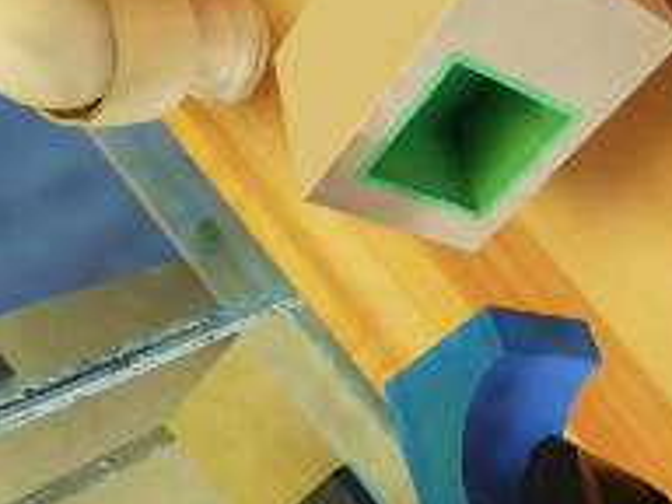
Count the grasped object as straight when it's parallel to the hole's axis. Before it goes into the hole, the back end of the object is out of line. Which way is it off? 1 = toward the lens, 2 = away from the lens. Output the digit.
2
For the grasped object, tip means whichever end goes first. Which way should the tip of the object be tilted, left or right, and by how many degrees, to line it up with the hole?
Right, 3 degrees
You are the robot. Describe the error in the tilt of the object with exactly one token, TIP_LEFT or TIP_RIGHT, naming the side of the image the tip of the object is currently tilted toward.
TIP_LEFT
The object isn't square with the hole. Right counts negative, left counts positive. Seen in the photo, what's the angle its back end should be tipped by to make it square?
3°
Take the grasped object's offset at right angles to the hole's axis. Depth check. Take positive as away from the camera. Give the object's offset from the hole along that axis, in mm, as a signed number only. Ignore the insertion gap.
+15
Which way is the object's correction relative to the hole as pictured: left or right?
Right
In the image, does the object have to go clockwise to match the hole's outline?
No.
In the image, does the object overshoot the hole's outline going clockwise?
Yes.
